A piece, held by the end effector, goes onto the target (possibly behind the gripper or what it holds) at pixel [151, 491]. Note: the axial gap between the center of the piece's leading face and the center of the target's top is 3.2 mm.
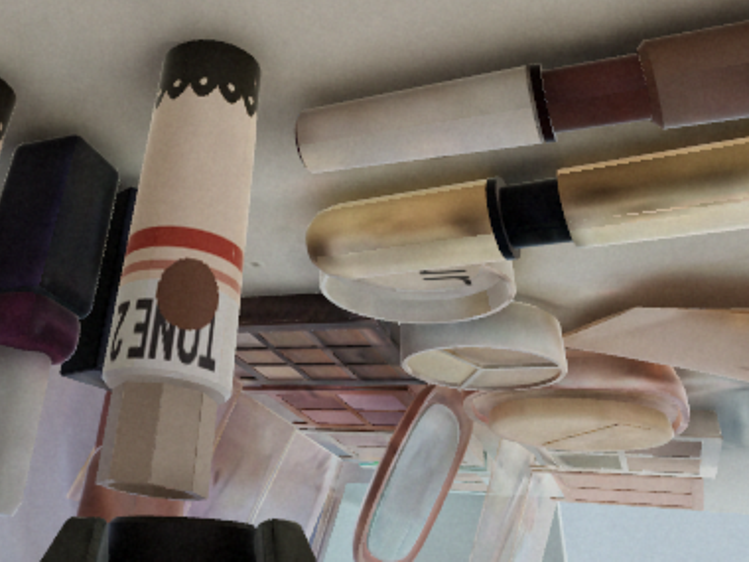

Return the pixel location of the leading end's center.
(183,522)
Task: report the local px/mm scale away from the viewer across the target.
0.9
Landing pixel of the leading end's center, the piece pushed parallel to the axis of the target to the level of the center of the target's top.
(187,495)
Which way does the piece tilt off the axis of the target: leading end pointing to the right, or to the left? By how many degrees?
Left, 5°
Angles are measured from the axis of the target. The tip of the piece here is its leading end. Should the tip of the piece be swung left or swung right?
It should be swung right.
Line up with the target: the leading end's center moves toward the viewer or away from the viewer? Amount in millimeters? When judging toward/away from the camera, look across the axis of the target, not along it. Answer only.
Away, 1.9 mm
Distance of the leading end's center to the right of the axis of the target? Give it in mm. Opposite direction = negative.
4.8
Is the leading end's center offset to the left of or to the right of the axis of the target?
Right
